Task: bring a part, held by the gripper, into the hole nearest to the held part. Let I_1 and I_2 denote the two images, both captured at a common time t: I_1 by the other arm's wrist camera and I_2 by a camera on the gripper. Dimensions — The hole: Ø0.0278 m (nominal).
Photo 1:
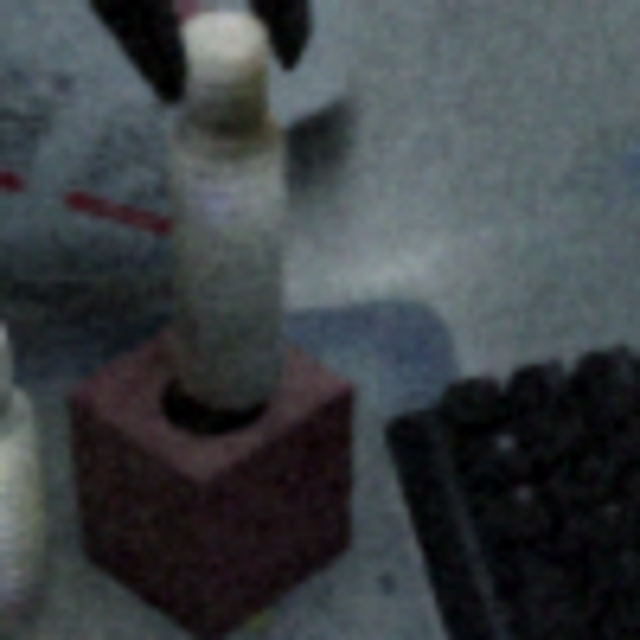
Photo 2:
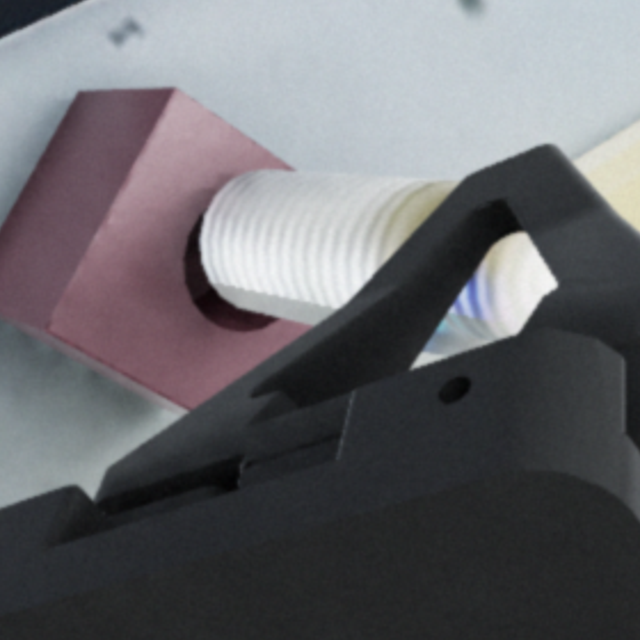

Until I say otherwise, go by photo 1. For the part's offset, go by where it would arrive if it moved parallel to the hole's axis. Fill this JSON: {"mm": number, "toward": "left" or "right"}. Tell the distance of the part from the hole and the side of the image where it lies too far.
{"mm": 4.9, "toward": "right"}
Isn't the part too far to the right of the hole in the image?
Yes
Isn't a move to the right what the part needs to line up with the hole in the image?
No
